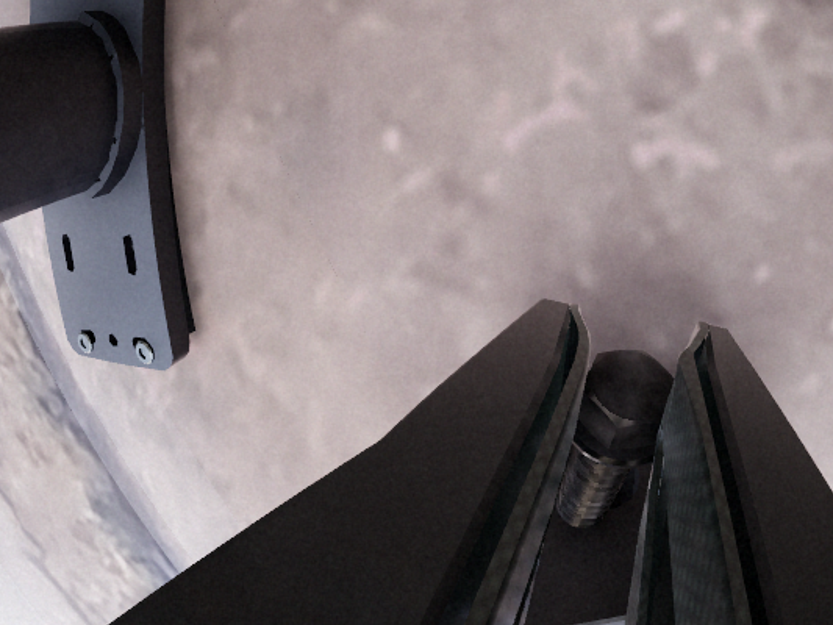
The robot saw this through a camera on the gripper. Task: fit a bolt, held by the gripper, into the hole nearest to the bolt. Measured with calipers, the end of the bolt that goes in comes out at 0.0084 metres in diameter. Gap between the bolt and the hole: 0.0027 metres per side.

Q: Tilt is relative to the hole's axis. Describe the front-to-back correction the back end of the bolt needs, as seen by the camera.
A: Leaning away from the camera

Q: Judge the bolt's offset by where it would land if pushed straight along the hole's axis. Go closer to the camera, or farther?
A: Farther.

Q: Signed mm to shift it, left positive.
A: -3 mm

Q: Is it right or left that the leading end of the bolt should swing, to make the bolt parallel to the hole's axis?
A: Right
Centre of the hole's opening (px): (598, 476)
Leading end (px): (581, 504)
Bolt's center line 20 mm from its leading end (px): (607, 444)
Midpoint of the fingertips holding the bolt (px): (630, 372)
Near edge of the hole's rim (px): (598, 511)
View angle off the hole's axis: 37°
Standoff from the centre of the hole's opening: 2 mm
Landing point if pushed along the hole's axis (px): (581, 510)
